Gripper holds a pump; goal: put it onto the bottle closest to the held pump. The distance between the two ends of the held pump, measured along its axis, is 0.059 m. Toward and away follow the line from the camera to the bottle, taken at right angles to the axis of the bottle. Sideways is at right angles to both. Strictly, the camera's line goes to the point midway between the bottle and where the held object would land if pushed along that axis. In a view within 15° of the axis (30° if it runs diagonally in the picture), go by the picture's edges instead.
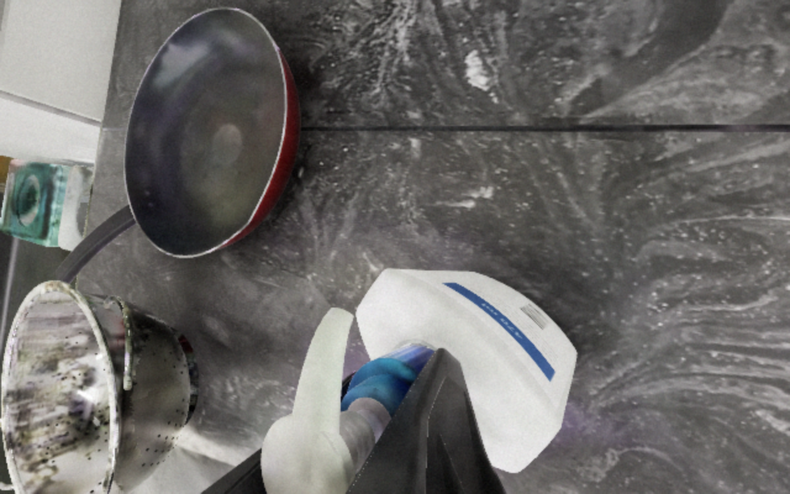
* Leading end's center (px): [418, 390]
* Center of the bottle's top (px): [415, 376]
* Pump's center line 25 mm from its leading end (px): [381, 415]
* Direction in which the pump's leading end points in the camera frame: [0.46, 0.06, 0.88]
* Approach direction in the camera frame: [0.47, 0.07, 0.88]
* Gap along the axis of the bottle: 7.4 mm
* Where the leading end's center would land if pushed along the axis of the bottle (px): [427, 384]
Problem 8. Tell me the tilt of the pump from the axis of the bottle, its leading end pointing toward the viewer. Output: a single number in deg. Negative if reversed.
0
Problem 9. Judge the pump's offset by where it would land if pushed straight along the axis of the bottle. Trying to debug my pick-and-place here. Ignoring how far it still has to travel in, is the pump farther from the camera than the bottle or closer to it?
Closer
